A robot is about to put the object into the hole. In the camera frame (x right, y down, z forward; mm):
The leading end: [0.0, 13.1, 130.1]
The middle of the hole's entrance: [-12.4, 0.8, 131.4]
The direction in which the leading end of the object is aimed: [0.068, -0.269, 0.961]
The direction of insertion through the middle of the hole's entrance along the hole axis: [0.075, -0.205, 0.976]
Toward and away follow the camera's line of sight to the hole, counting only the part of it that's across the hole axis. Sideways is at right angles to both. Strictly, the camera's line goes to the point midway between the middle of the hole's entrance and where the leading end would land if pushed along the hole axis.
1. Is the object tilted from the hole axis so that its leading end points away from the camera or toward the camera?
Toward
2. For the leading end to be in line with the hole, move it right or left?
Left
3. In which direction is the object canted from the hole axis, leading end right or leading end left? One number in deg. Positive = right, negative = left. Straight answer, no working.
-2.0
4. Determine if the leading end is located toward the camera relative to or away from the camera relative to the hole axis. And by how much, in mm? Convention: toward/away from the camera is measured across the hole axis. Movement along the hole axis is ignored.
Away, 5 mm
